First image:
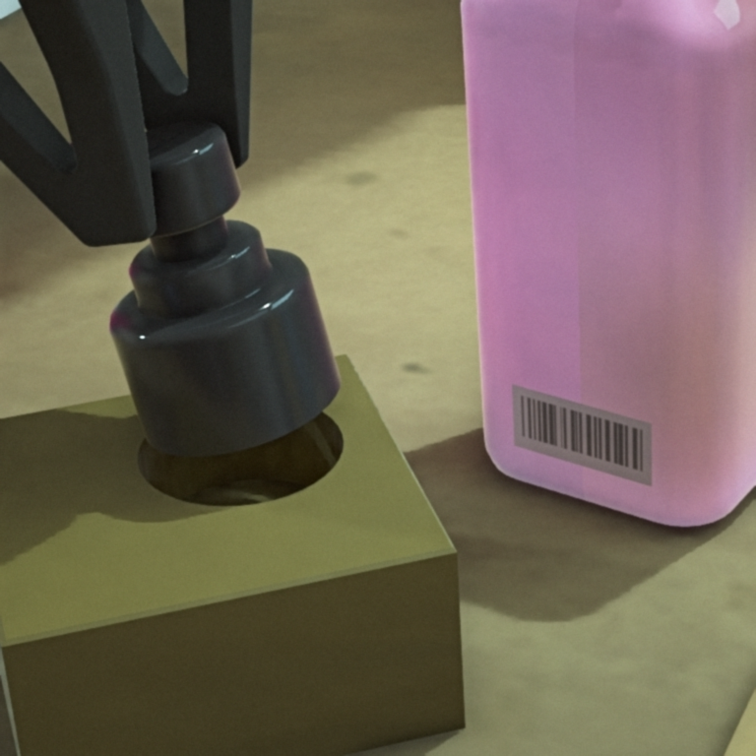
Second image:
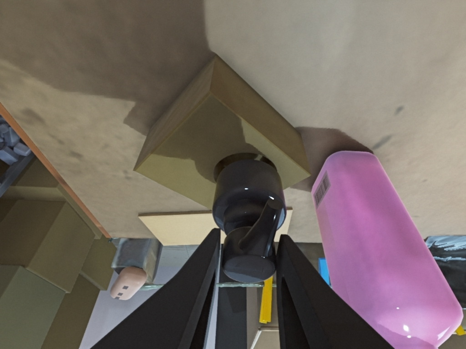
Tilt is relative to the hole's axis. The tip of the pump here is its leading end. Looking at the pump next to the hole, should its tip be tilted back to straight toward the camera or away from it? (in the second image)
Its tip should be tilted back toward the camera.
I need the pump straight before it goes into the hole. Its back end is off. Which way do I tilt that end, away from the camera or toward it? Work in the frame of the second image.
Away from the camera.
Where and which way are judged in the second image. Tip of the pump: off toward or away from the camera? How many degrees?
Away, 12.3°
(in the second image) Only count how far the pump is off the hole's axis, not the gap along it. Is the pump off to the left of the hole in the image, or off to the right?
It's off to the right.
